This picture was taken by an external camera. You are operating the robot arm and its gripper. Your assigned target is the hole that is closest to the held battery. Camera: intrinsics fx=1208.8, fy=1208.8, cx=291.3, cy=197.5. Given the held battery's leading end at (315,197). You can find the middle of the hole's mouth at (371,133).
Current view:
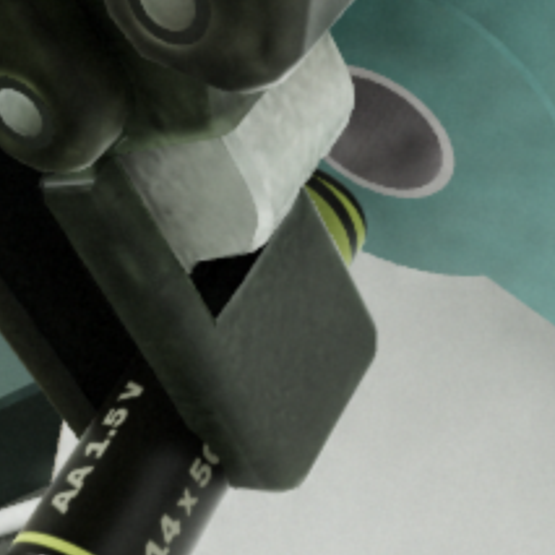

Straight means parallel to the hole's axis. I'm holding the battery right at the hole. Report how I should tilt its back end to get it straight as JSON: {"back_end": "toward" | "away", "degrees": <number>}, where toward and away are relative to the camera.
{"back_end": "away", "degrees": 4.9}
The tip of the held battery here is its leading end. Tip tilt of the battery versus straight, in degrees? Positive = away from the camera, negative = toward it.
+4.9°
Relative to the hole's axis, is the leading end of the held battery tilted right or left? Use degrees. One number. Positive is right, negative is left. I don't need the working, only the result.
-2.5
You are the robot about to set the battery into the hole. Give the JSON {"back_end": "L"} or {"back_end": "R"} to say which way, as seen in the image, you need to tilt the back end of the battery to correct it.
{"back_end": "L"}
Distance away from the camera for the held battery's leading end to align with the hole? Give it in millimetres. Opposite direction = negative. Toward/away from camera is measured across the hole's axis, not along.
+1.4
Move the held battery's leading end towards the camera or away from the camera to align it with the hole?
Away
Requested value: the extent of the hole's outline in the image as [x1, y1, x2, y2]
[302, 74, 442, 189]
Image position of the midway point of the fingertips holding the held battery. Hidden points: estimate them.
(245,412)
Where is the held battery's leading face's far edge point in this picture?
(295,226)
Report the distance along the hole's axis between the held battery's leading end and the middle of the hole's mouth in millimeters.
12.3 mm
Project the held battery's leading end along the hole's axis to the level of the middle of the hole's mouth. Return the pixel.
(365,121)
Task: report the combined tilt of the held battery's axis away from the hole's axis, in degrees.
5.5°
